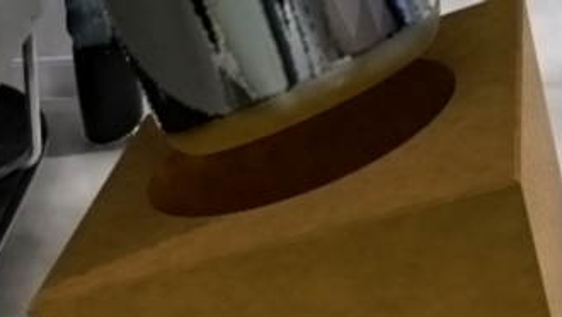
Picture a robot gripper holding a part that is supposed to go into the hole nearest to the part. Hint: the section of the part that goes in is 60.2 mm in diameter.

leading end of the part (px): (305, 99)
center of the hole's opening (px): (293, 134)
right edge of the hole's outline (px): (452, 71)
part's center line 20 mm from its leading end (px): (269, 2)
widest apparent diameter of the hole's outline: 331 px
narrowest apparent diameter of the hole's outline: 106 px
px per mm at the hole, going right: 5.1
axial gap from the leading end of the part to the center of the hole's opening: 5.3 mm
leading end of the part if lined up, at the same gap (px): (285, 110)
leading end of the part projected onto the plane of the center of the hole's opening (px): (313, 123)
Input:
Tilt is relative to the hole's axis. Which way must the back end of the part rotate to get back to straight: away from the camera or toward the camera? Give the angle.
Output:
Toward the camera, 9.6°
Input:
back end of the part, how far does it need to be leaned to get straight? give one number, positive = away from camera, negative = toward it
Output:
-9.6°
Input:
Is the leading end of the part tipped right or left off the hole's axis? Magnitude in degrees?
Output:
right, 2.7 deg
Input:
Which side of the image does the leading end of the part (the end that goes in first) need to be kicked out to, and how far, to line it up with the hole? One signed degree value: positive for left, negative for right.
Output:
2.7°
